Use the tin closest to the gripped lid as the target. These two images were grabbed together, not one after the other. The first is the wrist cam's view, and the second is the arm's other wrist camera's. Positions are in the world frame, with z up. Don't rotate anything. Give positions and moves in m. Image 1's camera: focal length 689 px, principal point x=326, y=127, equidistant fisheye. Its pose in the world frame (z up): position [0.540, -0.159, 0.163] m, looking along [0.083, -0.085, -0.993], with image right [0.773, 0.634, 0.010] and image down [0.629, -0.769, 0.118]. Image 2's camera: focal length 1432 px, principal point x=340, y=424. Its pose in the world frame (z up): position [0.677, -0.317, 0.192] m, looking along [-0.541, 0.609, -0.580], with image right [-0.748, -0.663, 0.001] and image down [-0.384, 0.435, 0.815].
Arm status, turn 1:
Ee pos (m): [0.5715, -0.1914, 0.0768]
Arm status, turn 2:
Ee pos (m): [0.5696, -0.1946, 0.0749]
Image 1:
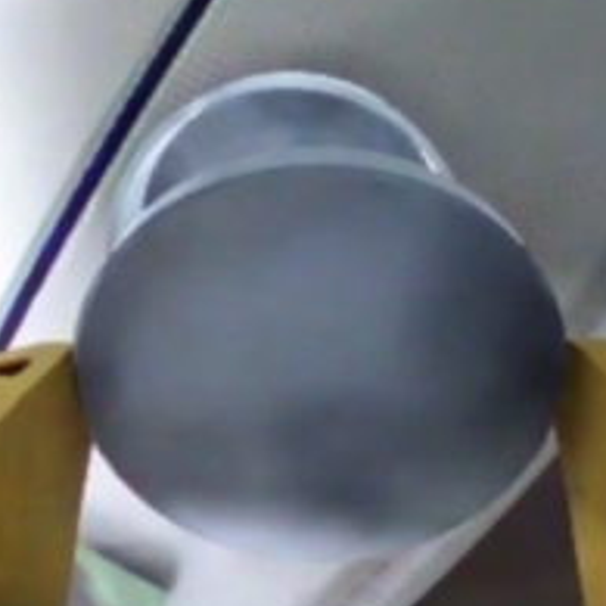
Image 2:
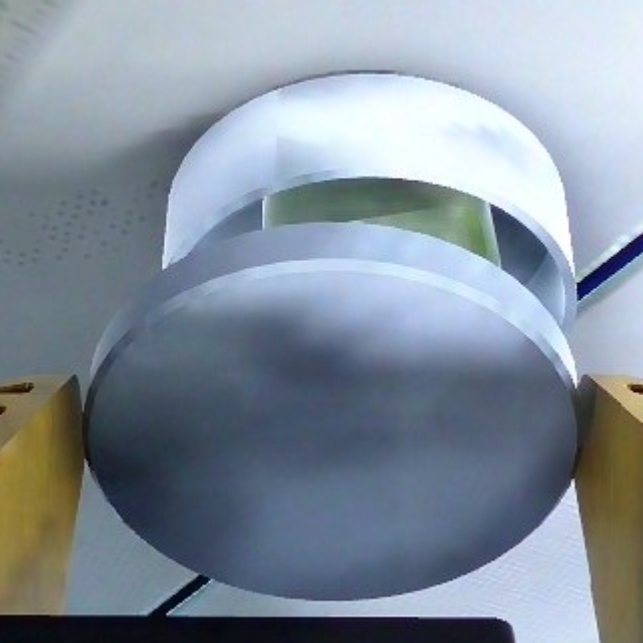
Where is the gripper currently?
[0.5696, -0.1946, 0.0749]
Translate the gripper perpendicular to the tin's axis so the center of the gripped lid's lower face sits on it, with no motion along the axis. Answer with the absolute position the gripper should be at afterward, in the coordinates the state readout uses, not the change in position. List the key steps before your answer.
Now at [0.5696, -0.1946, 0.0749]
Move by [-0.0100, 0.0032, 0.0000]
x: 0.5696 - 0.0100 = 0.5596
y: -0.1946 + 0.0032 = -0.1914
z: 0.0749 + 0.0000 = 0.0749
So: [0.5596, -0.1914, 0.0749]
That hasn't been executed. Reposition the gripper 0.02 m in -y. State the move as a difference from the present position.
[0.0000, -0.0200, 0.0000]
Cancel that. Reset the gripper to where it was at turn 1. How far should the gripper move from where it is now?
[0.0019, 0.0032, 0.0019]
